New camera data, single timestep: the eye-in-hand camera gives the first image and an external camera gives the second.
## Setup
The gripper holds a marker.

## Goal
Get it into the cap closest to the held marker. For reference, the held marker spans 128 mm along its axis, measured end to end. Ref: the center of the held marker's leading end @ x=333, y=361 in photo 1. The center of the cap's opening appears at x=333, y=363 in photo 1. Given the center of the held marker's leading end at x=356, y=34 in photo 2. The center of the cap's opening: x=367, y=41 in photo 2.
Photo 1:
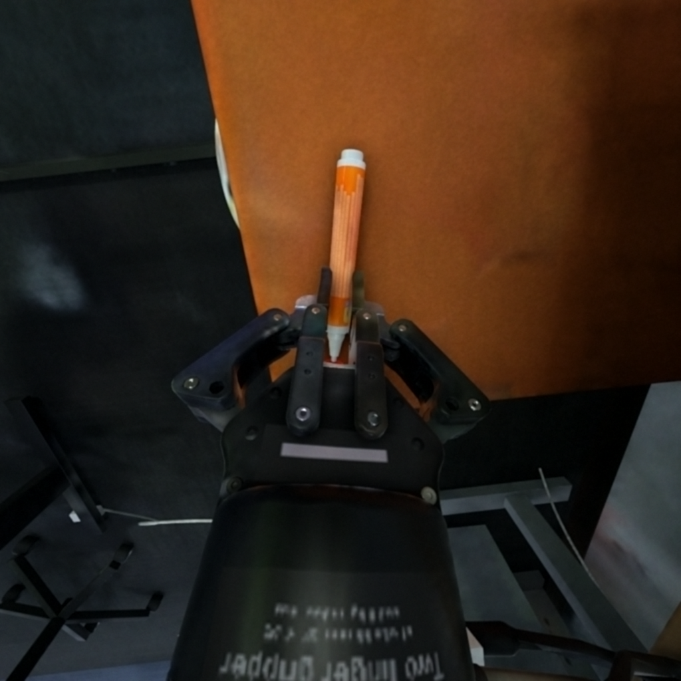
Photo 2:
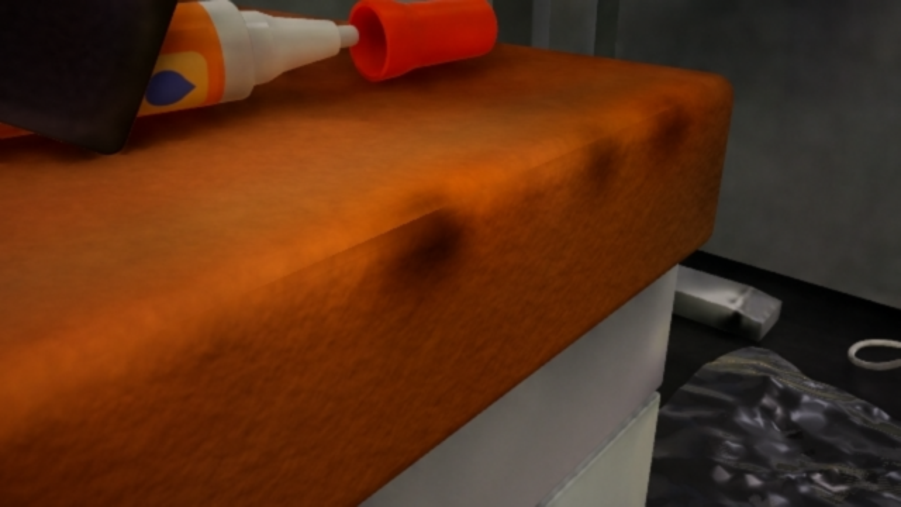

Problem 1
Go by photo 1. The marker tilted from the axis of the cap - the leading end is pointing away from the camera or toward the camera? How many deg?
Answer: 0°

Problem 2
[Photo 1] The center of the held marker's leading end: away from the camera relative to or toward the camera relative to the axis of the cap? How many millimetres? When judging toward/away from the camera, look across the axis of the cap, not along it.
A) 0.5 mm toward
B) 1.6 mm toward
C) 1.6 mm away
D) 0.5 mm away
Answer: B

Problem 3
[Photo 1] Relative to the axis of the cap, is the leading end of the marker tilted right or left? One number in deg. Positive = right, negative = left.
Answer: 0
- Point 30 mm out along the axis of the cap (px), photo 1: x=337, y=324
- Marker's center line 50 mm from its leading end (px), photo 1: x=339, y=293
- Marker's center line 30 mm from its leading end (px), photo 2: x=198, y=54
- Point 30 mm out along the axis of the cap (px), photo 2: x=213, y=63
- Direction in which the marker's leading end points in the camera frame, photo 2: [0.78, -0.27, 0.56]
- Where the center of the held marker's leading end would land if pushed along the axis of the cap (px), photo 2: x=367, y=33
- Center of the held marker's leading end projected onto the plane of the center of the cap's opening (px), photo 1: x=333, y=364
